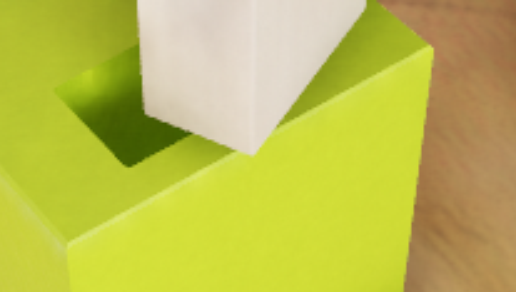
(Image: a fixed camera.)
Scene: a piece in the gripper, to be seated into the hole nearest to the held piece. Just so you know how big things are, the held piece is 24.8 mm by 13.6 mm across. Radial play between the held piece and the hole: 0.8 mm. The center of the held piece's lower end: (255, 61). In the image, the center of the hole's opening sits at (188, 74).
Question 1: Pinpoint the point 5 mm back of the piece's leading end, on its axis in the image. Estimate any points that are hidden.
(255, 28)

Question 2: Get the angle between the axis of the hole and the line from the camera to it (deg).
46°

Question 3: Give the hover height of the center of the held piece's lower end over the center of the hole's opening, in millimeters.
0 mm

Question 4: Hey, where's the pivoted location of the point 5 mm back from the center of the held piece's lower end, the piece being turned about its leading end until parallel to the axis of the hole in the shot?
(256, 27)

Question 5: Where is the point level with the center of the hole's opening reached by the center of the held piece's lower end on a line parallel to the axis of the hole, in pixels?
(255, 64)

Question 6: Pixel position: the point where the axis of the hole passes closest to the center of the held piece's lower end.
(188, 71)

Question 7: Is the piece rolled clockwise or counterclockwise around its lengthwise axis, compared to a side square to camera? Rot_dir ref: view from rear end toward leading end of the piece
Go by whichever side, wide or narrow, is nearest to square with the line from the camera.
Clockwise

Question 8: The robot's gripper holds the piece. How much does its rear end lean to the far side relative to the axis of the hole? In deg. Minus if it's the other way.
-1

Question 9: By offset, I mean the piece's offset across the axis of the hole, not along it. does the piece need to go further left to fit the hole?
yes

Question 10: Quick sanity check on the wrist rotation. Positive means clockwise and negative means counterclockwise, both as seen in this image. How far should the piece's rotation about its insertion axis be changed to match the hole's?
24°

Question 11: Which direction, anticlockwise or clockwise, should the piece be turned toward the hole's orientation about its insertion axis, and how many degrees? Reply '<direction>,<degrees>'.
clockwise,24

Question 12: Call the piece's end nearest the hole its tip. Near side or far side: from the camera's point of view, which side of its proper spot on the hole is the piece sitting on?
Far side
